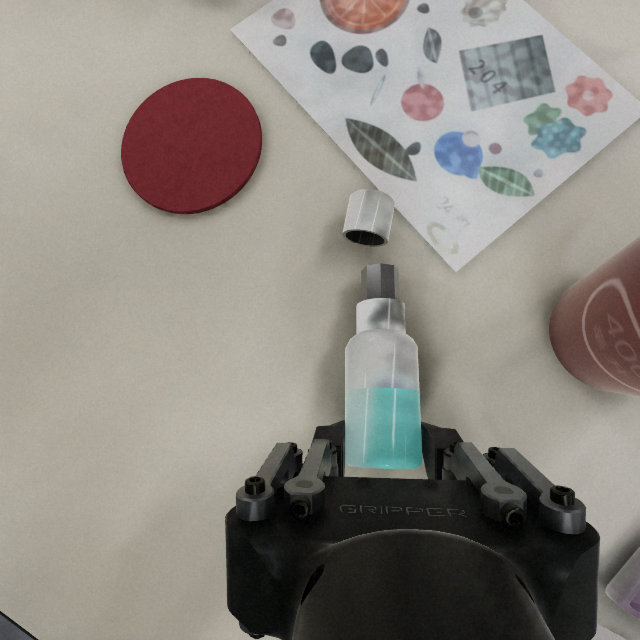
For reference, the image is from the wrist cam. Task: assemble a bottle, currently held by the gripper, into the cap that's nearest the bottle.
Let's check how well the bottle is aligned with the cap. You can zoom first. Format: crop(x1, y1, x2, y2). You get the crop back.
crop(270, 180, 480, 390)
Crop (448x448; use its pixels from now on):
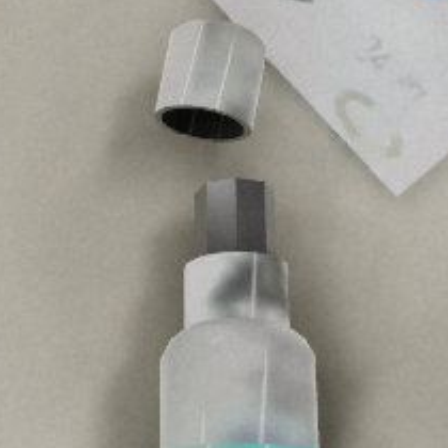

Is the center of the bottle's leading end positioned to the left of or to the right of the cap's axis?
right

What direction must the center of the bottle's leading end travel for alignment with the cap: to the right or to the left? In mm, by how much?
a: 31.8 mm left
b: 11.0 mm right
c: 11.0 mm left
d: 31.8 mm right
c

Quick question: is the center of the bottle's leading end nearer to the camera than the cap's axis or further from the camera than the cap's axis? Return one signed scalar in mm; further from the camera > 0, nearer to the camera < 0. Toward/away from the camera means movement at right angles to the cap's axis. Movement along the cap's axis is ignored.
2.5

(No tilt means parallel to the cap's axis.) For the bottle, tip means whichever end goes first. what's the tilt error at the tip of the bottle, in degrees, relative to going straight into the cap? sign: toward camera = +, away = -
-7.5°

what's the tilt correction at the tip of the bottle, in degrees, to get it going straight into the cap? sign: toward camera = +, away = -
+7.5°

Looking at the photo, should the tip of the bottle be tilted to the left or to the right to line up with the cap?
To the right.

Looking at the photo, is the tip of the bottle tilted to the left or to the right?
To the left.
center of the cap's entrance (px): [202, 124]
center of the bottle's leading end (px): [234, 193]
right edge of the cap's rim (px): [244, 131]
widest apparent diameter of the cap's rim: 84 px
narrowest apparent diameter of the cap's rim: 29 px
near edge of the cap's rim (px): [204, 109]
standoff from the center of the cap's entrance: 15.5 mm
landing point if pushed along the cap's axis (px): [244, 135]
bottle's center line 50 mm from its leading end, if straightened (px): [197, 388]
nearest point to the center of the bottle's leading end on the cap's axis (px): [191, 182]
